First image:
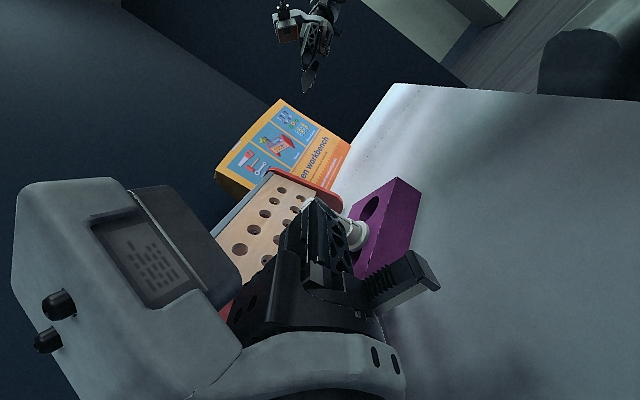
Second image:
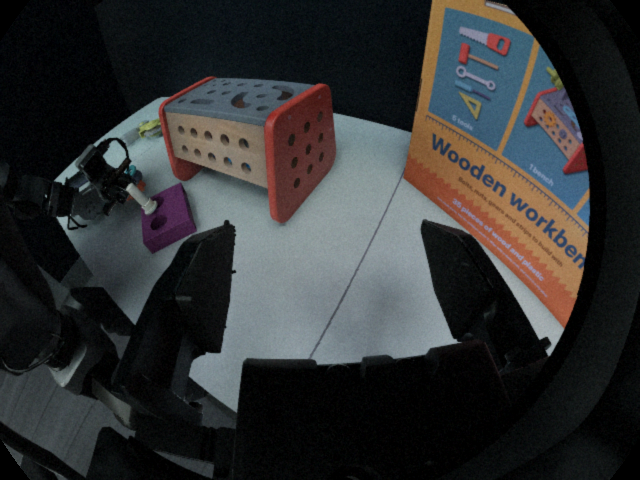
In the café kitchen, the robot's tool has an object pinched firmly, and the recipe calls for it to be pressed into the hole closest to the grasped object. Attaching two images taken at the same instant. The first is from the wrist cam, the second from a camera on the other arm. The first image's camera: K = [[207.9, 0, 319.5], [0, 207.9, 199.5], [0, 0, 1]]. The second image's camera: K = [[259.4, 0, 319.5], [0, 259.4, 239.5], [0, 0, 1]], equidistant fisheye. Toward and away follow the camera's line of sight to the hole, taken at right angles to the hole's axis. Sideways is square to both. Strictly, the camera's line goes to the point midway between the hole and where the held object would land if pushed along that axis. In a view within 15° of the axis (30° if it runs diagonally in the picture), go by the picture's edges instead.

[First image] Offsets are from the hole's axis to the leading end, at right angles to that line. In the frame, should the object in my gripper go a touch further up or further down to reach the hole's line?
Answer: down
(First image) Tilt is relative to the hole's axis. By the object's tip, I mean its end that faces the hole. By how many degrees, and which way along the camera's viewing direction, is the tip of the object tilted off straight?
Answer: 16° away from the camera
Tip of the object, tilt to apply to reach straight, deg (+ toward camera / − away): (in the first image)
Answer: 16°
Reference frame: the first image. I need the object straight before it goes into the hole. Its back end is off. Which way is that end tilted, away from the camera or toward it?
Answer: Toward the camera.
